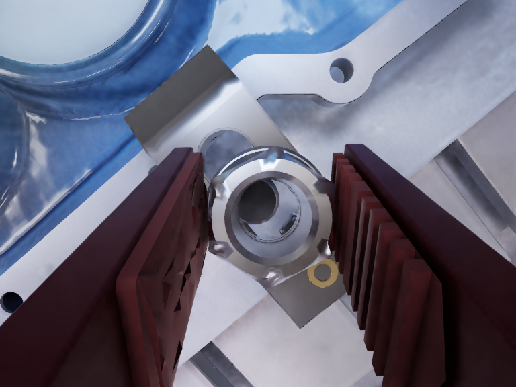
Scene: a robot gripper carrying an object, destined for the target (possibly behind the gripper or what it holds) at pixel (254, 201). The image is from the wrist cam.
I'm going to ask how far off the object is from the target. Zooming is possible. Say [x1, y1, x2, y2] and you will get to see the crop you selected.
[170, 90, 390, 310]
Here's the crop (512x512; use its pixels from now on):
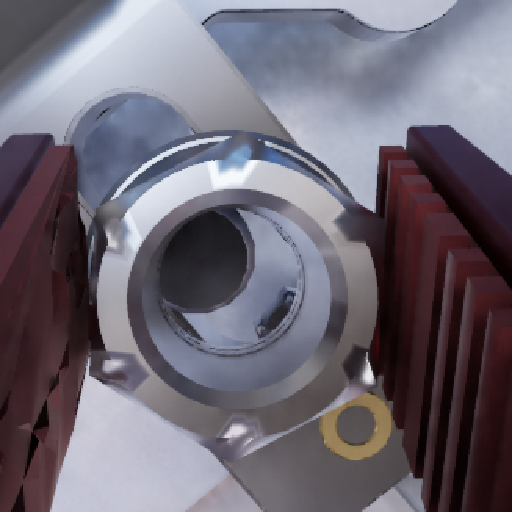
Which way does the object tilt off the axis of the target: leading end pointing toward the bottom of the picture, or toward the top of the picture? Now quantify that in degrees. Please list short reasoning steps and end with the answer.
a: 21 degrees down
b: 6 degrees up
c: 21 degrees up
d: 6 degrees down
Leading end at (228, 277)
20 mm back along its center line: (235, 293)
If it were straight, that would be at (240, 317)
The difference has a component of 23.1 px toward the top of the picture
At about 11.52 px/mm, that's 23.1 / 11.52 = 2.0 mm
Its back end leans asin(2.0 / 20) = 6° that way, so its leading end points toward the bottom of the picture
Final answer: d
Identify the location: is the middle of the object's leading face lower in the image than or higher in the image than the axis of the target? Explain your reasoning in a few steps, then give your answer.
Leading end at (228, 277), target at (196, 259)
Gap along the axis ≈ 9.2 mm
Pushed straight on, it lands at (224, 265)
Its miss has a component of 6.0 px toward the bottom of the picture
Scale that way ≈ 8.16 px/mm
Offset = 6.0 / 8.16 = 0.7 mm
Final answer: Lower
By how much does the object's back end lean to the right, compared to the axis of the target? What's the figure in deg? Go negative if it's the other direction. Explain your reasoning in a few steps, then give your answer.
Leading end at (228, 277)
20 mm back along its center line: (235, 293)
If it were straight, that would be at (240, 317)
The difference has a component of 5.6 px to the left
At about 11.71 px/mm, that's 5.6 / 11.71 = 0.5 mm
Its back end leans asin(0.5 / 20) = 1° that way, so its leading end points to the right
Final answer: -1
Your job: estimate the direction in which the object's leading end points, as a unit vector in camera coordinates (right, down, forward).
[0.00, -0.02, 1.00]
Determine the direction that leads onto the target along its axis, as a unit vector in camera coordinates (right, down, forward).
[-0.02, -0.12, 0.99]
